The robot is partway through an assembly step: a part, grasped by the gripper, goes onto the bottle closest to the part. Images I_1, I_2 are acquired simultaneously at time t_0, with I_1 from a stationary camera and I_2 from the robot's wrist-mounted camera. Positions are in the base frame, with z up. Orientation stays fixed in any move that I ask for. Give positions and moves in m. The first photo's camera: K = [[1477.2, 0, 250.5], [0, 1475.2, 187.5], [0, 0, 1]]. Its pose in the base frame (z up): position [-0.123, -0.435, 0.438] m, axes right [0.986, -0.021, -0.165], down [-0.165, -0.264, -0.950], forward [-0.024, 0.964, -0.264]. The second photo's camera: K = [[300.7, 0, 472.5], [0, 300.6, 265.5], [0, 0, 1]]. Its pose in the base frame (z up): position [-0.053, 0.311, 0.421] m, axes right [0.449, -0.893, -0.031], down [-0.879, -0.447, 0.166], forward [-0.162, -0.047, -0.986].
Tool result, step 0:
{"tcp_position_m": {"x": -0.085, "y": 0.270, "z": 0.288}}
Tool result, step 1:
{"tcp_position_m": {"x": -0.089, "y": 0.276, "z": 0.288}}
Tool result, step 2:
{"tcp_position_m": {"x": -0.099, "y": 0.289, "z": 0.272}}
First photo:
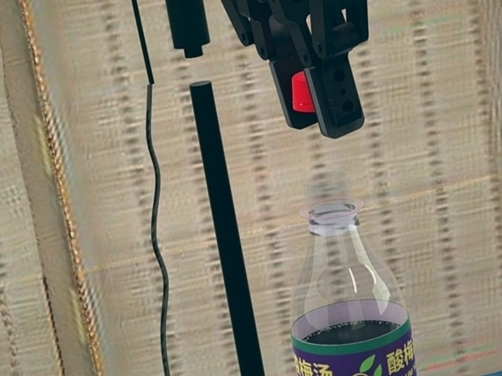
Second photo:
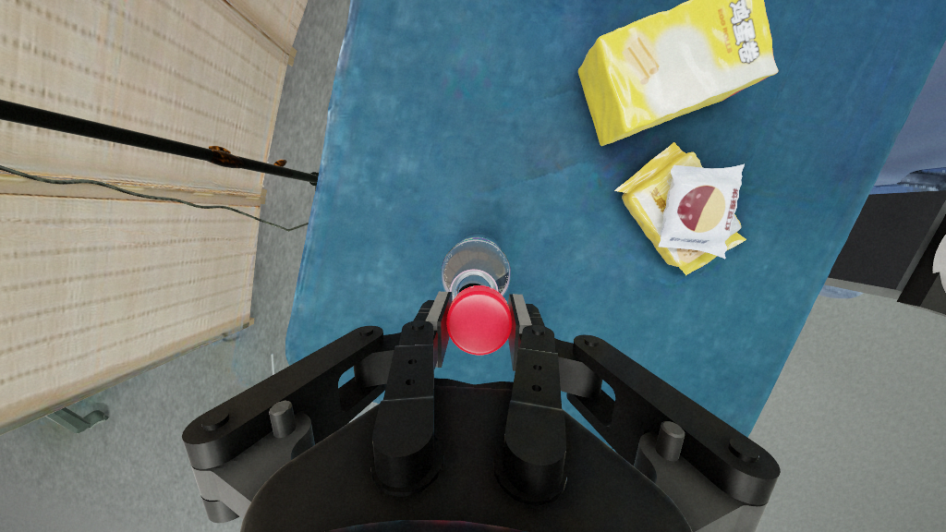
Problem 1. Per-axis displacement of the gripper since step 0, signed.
{"x": -0.014, "y": 0.019, "z": -0.016}
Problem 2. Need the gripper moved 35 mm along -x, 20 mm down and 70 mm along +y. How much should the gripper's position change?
{"x": -0.035, "y": 0.070, "z": -0.020}
